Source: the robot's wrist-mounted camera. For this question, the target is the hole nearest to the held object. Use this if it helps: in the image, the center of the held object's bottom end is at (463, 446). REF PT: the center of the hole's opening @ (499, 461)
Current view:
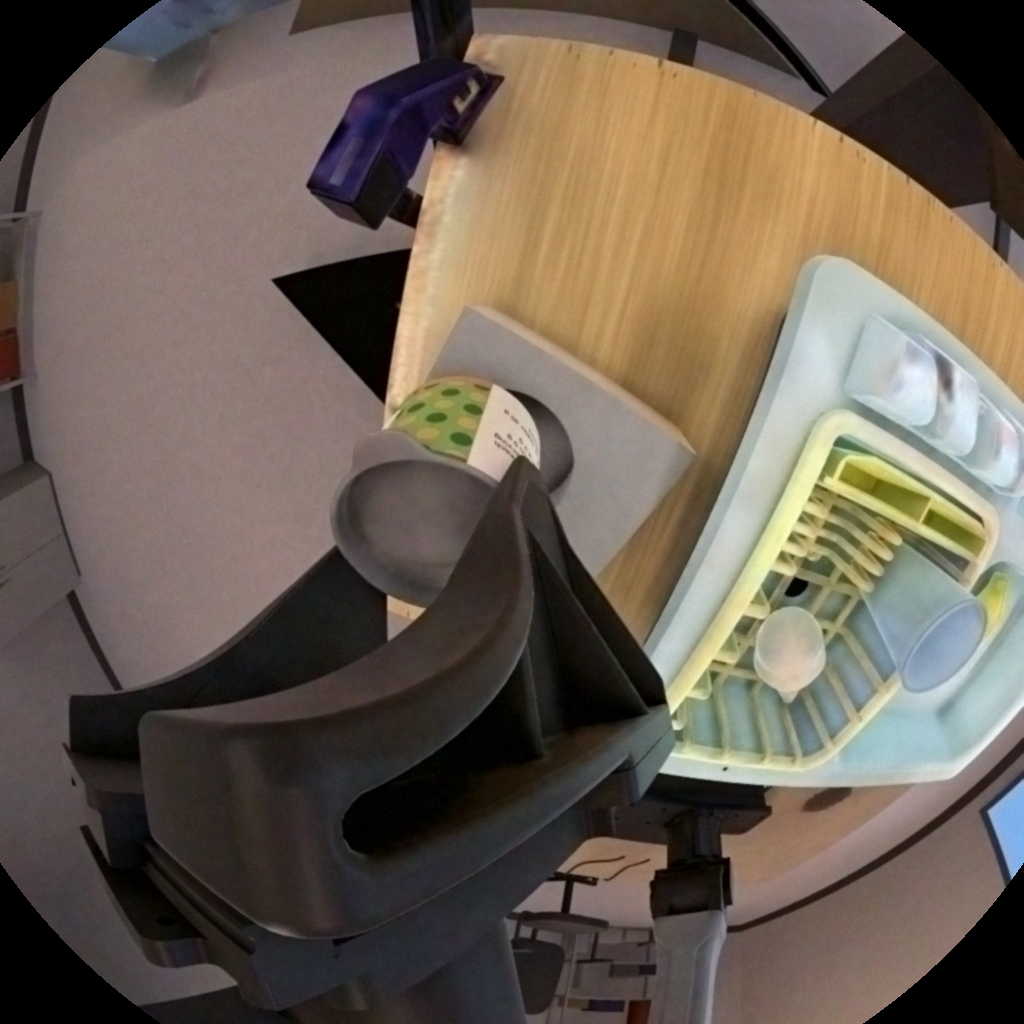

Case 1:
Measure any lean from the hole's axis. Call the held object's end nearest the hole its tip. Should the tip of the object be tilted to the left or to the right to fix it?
The tip should be tilted to the right.

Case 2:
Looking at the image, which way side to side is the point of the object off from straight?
Left

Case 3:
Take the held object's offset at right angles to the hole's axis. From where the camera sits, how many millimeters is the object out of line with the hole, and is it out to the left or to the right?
11 mm, to the left

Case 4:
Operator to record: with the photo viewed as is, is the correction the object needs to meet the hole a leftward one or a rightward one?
Rightward

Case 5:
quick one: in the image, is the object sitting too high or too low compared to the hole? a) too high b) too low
a

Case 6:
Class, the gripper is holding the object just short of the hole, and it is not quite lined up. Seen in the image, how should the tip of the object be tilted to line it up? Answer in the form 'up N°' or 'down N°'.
down 14°

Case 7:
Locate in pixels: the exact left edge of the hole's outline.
(430, 457)

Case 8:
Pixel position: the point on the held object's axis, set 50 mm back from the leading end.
(433, 532)

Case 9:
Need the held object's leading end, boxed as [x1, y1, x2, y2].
[391, 375, 540, 505]

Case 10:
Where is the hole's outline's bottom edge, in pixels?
(500, 527)

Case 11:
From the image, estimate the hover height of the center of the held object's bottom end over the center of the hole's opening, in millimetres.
15 mm

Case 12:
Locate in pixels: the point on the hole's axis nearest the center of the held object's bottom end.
(491, 473)

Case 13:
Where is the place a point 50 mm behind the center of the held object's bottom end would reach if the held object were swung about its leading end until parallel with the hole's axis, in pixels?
(414, 495)

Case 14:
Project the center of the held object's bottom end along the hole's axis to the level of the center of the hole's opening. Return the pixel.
(474, 436)
